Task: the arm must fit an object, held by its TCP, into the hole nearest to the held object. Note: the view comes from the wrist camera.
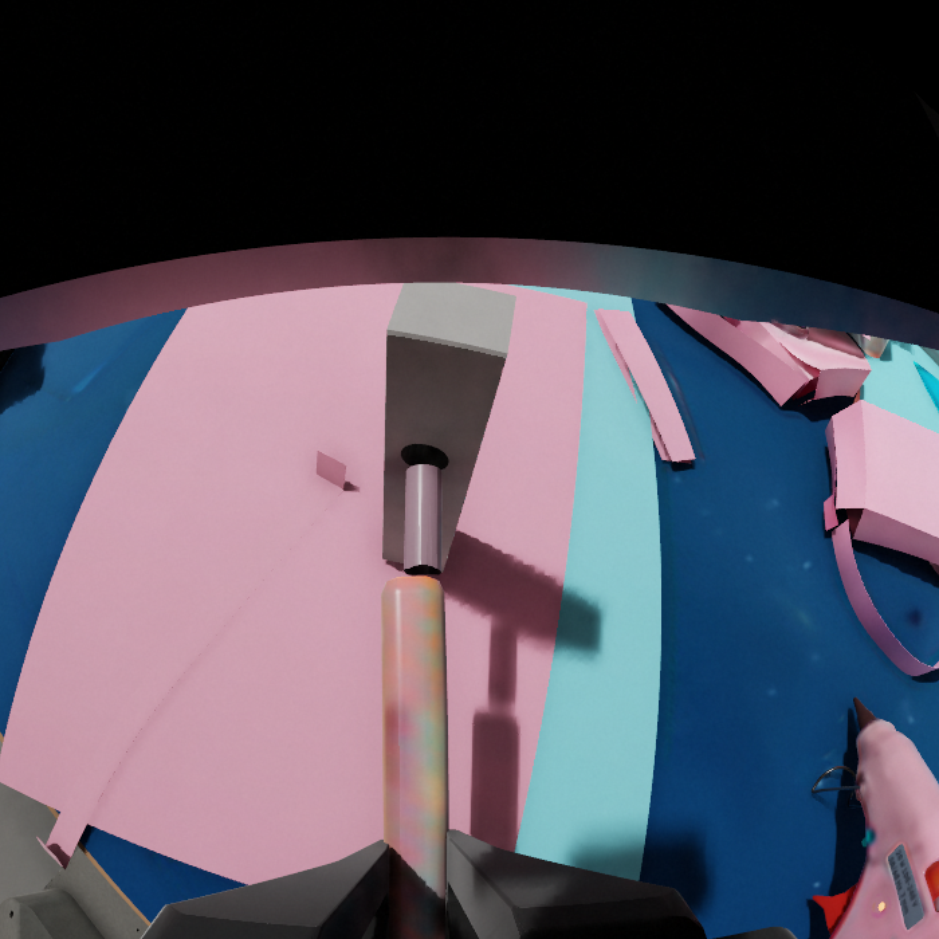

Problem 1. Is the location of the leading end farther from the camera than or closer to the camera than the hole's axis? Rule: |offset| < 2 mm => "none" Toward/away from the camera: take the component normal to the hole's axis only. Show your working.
Leading end at (423, 471), hole at (424, 458)
Gap along the axis ≈ 4.0 mm
Pushed straight in, it lands at (426, 459)
Its miss has a component of 0.4 px farther from the camera
Scale that way ≈ 2.2 px/mm
Offset = 0.4 / 2.2 = 0.2 mm
Final answer: none

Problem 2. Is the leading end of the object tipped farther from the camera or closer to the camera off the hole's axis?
Closer

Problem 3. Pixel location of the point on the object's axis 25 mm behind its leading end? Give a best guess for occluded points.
(426, 567)

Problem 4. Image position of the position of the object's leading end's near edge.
(426, 463)
